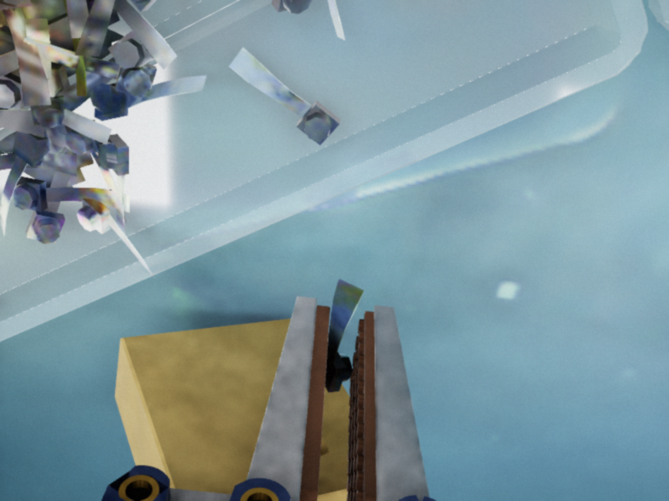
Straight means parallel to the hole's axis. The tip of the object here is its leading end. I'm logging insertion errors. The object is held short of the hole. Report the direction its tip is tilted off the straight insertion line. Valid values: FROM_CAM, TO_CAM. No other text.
FROM_CAM

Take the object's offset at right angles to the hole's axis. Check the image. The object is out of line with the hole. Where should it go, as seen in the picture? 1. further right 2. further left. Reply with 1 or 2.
2

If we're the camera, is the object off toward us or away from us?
away from us

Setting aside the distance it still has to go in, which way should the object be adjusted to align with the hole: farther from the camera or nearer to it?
Nearer
